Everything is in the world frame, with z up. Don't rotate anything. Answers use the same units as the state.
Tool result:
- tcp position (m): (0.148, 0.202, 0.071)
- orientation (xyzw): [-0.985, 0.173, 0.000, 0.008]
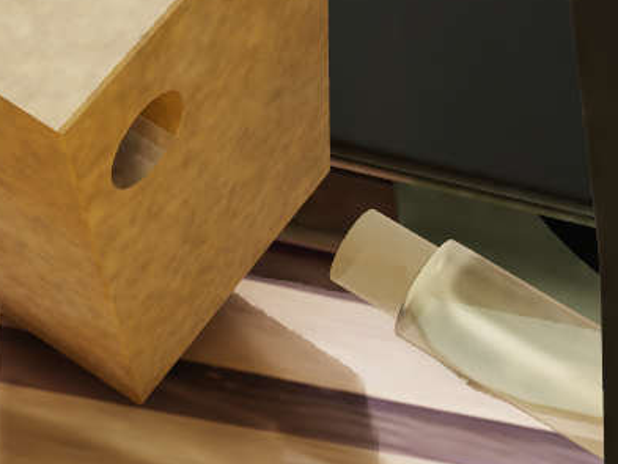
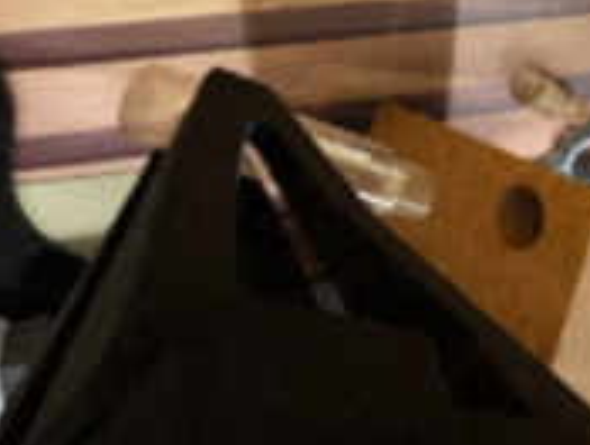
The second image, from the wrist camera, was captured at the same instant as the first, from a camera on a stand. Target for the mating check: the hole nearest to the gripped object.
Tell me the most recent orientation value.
[-0.985, 0.173, 0.000, 0.008]
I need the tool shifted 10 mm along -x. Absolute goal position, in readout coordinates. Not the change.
(0.138, 0.202, 0.071)
